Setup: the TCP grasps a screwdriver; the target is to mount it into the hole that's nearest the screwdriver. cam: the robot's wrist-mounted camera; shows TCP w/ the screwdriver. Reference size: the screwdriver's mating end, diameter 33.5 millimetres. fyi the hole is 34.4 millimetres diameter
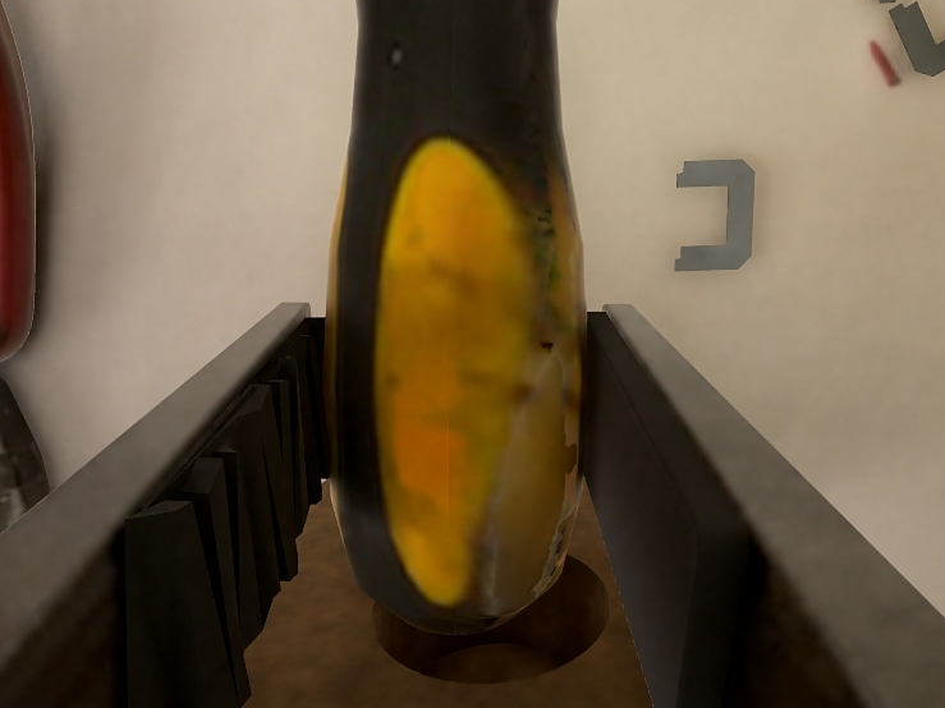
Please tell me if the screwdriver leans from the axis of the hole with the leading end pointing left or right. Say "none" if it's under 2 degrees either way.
left

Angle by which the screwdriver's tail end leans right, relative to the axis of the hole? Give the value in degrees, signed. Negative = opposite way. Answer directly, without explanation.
+5

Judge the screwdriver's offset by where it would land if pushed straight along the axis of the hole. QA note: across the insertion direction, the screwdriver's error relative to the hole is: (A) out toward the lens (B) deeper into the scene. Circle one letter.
A

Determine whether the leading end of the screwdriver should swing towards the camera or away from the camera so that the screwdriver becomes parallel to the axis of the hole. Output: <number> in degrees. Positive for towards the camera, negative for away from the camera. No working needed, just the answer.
-1

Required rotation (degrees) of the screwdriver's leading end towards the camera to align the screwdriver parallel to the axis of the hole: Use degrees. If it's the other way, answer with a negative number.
-1

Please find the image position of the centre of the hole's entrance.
[490, 599]

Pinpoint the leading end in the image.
[456, 602]

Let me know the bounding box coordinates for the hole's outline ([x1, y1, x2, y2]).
[371, 541, 609, 683]

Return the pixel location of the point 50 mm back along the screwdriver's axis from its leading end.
[461, 239]

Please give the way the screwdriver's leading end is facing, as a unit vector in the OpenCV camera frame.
[-0.02, 0.99, 0.16]

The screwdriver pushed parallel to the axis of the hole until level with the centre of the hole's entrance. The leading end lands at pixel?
[457, 617]

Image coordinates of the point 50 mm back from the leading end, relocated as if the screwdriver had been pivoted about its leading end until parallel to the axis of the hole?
[427, 240]
